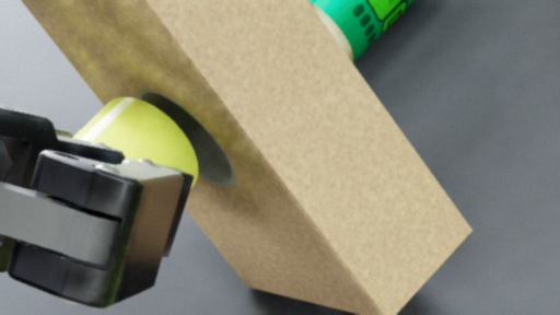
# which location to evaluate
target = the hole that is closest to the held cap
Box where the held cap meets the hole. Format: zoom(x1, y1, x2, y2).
zoom(60, 30, 260, 230)
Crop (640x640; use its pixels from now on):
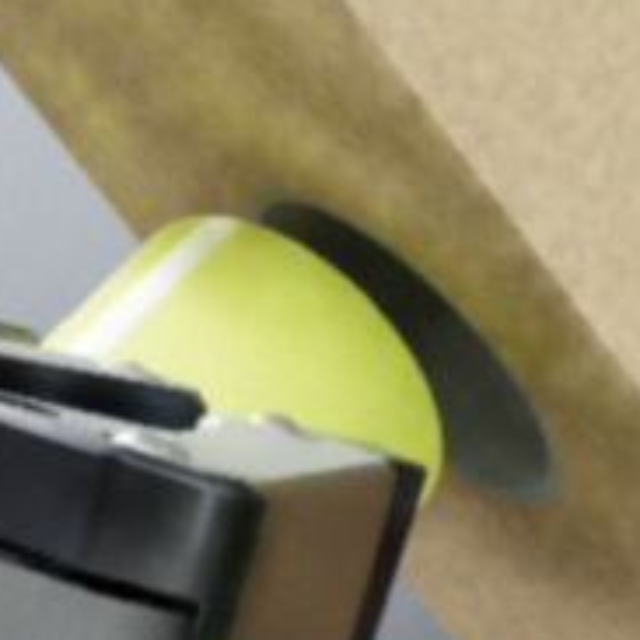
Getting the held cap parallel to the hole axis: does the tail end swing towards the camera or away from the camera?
Away
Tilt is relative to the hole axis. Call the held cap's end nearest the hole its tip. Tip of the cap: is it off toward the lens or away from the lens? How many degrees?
Away from the lens, 16°
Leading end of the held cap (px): x=287, y=369
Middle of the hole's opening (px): x=403, y=346
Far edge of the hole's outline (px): x=360, y=388
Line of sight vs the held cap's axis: 56°
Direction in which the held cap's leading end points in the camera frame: [0.55, -0.59, 0.59]
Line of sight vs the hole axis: 72°
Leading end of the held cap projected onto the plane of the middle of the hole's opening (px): x=359, y=298
